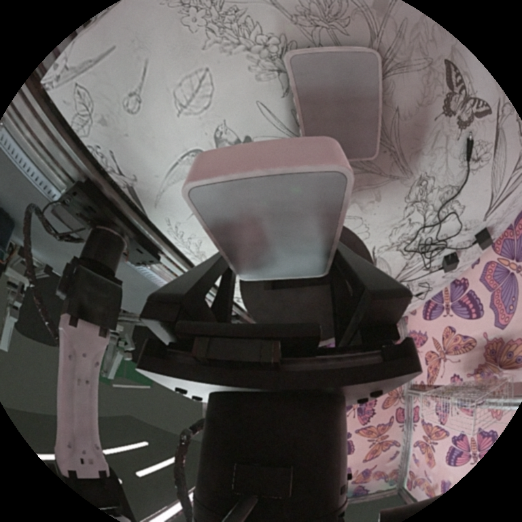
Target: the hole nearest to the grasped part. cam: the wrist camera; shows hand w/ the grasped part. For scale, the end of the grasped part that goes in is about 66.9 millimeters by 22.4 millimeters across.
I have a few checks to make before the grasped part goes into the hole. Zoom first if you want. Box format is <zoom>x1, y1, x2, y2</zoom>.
<zoom>160, 140, 390, 370</zoom>
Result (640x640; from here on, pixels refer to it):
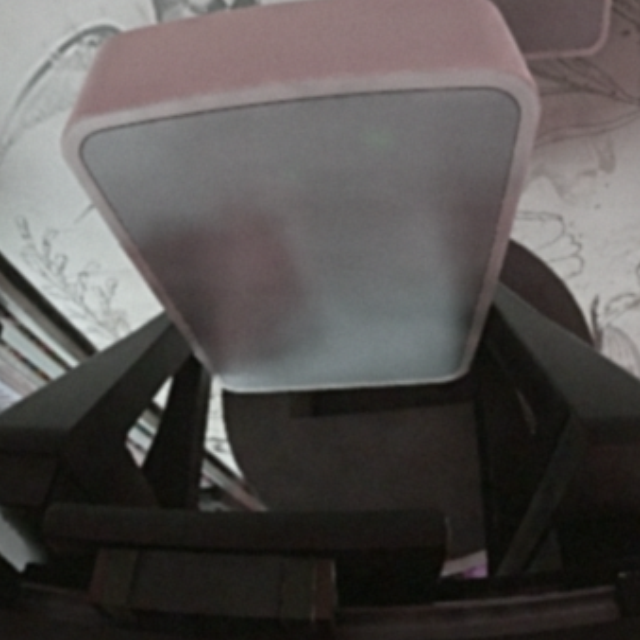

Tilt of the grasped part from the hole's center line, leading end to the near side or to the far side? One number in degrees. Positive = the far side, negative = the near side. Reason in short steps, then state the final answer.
If it were straight, the grasped part would be seen about 29° from end-on
It's seen about 25° from end-on
Its rear end leans 29 - 25 = 4° to the near side, so its leading end points to the far side
=> 4

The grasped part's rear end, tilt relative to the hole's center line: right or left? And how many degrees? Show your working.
Leading end at [341, 351]
50 mm back along its center line: [323, 246]
If it were straight, that would be at [297, 239]
The difference has a component of 23.3 px right
At about 4.95 px/mm, that's 23.3 / 4.95 = 4.7 mm
Its rear end leans asin(4.7 / 50) = 5° that way, so its leading end points left
=> 5° right

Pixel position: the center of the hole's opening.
[406, 365]

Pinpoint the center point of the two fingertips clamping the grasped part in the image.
[336, 303]

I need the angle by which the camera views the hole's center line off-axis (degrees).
26

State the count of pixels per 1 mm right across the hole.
3.3

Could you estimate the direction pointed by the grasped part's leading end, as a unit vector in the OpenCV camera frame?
[0.17, 0.44, 0.88]

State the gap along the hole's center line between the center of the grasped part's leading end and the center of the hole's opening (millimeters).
17.6

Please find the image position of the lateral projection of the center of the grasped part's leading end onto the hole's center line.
[401, 338]

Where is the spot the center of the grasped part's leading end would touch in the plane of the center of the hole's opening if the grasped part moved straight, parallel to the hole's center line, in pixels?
[351, 378]
